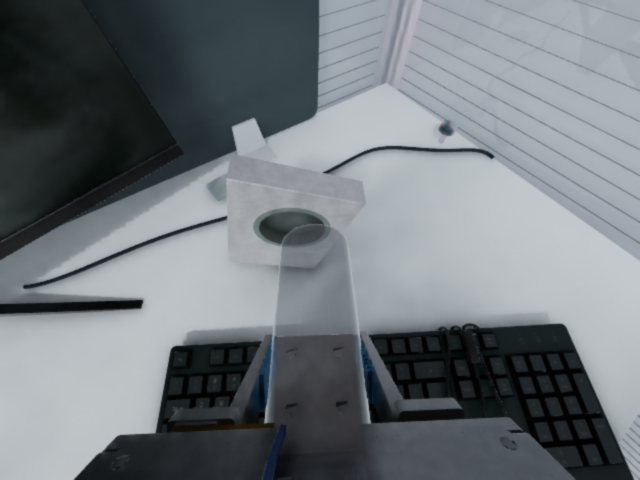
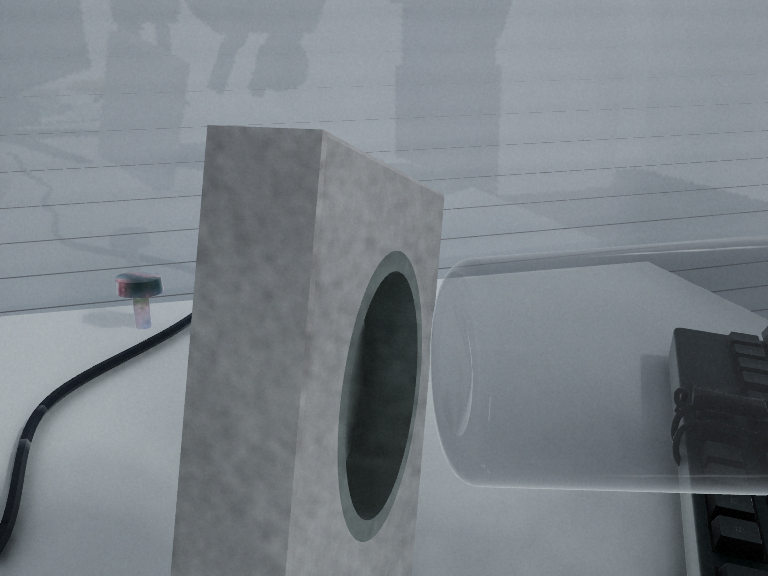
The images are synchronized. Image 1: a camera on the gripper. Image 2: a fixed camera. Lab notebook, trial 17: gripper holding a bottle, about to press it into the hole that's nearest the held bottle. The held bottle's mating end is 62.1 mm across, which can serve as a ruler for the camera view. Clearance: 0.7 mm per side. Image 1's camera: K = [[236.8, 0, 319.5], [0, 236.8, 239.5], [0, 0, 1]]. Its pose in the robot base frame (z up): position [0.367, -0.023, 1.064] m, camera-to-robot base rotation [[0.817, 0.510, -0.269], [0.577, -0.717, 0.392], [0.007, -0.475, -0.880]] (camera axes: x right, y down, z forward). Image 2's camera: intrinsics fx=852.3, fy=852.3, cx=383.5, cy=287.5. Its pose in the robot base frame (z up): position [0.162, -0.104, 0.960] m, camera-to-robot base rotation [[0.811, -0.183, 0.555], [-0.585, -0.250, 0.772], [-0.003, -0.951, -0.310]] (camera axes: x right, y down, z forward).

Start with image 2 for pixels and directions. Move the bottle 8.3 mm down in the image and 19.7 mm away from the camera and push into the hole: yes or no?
No. That move goes the wrong way. Tilt the bottle's rear end 8° down in the image and 5° away from the camera, pivoting on its leading end. Move the bottle 8.3 mm down in the image and 19.7 mm toward the camera. Then slide it straight in.
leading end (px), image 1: [314, 242]
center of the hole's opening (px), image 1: [292, 230]
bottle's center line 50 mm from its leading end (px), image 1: [315, 291]
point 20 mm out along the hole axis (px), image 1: [292, 248]
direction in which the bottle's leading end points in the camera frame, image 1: [-0.02, -0.80, 0.61]
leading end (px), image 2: [456, 371]
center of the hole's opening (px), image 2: [386, 394]
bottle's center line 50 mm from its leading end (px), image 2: [645, 366]
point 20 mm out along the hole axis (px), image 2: [462, 403]
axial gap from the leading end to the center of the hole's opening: 14.0 mm
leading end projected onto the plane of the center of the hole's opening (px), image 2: [408, 365]
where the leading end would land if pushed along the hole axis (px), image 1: [314, 230]
